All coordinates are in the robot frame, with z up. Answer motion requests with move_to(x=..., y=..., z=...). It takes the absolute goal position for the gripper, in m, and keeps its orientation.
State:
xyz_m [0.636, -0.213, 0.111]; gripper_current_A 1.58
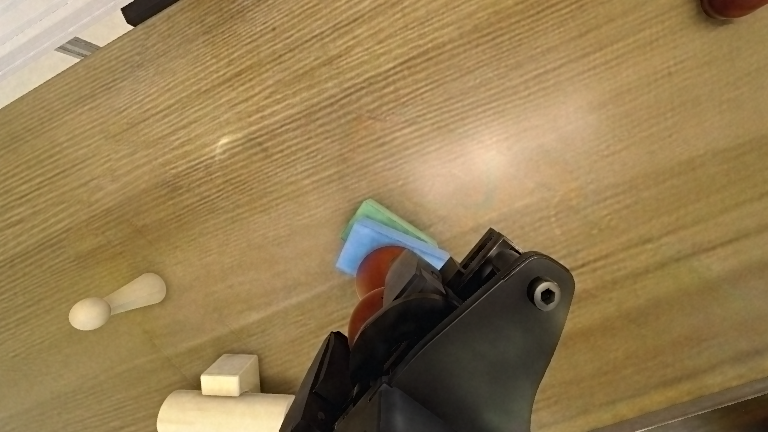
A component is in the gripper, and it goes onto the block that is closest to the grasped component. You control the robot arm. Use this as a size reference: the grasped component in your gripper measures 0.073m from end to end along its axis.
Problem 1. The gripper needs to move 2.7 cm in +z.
move_to(x=0.636, y=-0.213, z=0.138)
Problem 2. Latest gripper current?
1.58 A
